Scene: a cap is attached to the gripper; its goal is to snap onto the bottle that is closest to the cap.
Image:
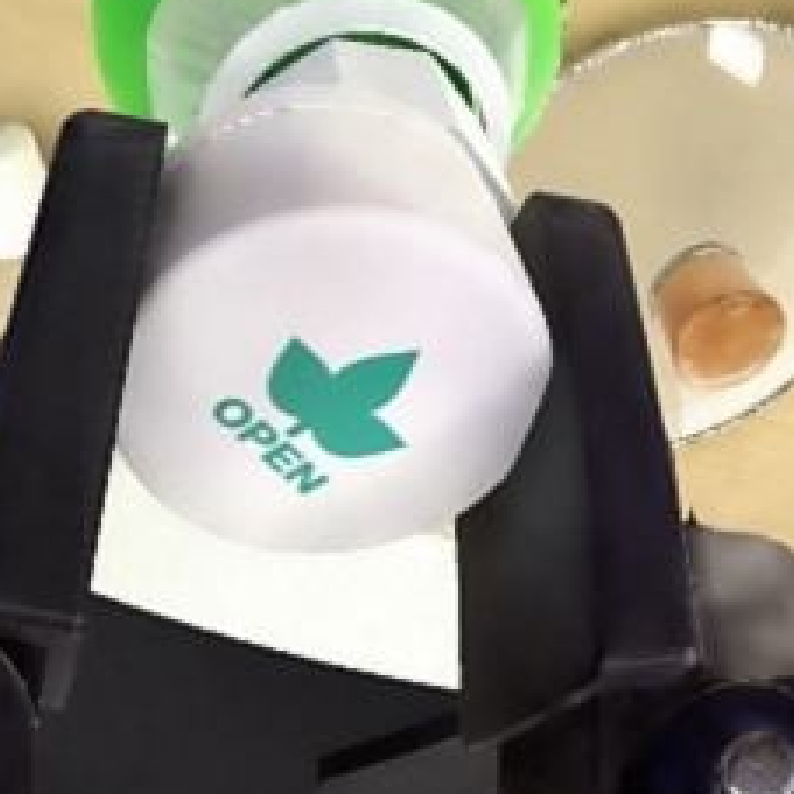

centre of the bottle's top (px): (375, 242)
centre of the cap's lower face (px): (312, 252)
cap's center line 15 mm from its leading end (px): (326, 356)
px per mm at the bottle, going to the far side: 9.7
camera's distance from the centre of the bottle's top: 9.0 cm
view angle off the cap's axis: 30°
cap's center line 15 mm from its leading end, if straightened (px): (322, 366)
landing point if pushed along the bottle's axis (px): (311, 233)

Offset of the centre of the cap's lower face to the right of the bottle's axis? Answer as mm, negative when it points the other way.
-5

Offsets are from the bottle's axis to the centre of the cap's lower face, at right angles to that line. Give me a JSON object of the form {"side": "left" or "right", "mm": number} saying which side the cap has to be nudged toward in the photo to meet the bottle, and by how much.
{"side": "right", "mm": 5}

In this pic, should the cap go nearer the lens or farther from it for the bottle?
Farther

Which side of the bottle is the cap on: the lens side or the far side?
the lens side

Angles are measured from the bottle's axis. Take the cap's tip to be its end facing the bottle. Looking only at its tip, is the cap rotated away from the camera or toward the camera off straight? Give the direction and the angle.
Away from the camera, 3°
